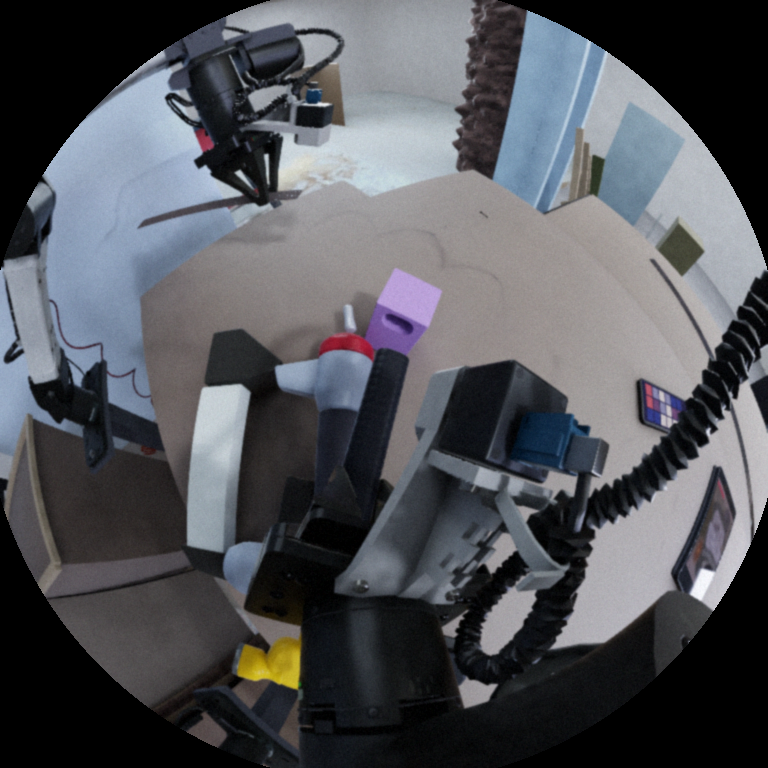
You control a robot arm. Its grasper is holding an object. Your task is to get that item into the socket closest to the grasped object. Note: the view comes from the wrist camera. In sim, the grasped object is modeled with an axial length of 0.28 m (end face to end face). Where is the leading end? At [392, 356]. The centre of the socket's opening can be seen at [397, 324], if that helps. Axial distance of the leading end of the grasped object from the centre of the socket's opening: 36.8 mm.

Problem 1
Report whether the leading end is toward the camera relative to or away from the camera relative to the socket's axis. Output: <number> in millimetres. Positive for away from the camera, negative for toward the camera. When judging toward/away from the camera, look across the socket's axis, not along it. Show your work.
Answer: Leading end at [392, 356], socket at [397, 324]
Gap along the axis ≈ 36.8 mm
Pushed straight in, it lands at [406, 323]
Its miss has a component of 5.1 px toward the camera
Scale that way ≈ 0.58 px/mm
Offset = 5.1 / 0.58 = 8.8 mm
=> -8.8
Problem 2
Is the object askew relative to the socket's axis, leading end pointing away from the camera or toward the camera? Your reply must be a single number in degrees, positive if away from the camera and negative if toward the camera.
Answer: 11
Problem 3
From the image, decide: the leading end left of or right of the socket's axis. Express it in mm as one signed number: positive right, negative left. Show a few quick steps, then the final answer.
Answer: Leading end at [392, 356], socket at [397, 324]
Gap along the axis ≈ 36.8 mm
Pushed straight in, it lands at [406, 323]
Its miss has a component of 8.0 px right
Scale that way ≈ 1.08 px/mm
Offset = 8.0 / 1.08 = 7.4 mm
=> 7.4
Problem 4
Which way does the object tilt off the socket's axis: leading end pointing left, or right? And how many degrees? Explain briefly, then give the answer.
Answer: Leading end at [392, 356]
50 mm back along its center line: [378, 408]
If it were straight, that would be at [369, 409]
The difference has a component of 7.3 px right
At about 1.29 px/mm, that's 7.3 / 1.29 = 5.7 mm
Its tail end leans asin(5.7 / 50) = 7° that way, so its leading end points left
=> 7° left
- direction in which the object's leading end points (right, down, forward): [0.23, -0.84, 0.49]
